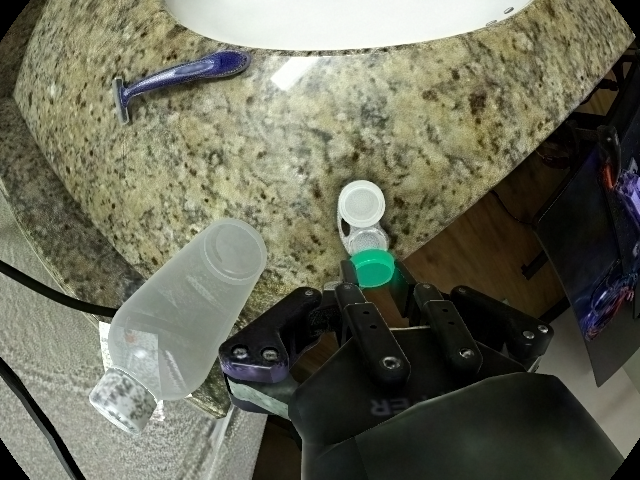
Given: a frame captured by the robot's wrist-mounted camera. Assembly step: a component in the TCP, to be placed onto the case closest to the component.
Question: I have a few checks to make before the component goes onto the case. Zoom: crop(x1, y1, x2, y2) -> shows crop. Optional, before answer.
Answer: crop(320, 200, 420, 300)
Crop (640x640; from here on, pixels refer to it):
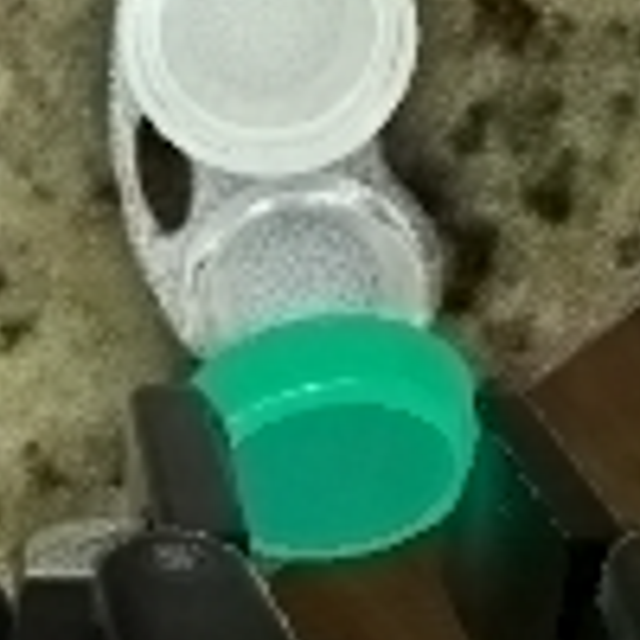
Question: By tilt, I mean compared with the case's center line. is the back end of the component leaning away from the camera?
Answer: yes
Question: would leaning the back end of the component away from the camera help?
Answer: no
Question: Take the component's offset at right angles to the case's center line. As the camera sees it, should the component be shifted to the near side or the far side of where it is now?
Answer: the near side
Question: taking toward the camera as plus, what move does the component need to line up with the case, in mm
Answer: +3.8 mm
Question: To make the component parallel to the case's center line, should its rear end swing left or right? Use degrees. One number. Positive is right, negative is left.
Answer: 0
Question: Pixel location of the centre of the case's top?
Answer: [308, 306]
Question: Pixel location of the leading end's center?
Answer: [324, 413]
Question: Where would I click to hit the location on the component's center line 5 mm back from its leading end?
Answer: [330, 452]
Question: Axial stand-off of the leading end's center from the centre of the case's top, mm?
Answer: 16.7 mm
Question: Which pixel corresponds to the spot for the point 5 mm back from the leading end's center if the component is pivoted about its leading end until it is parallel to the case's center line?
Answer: [328, 439]
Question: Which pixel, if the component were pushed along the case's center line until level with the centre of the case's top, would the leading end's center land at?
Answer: [313, 336]
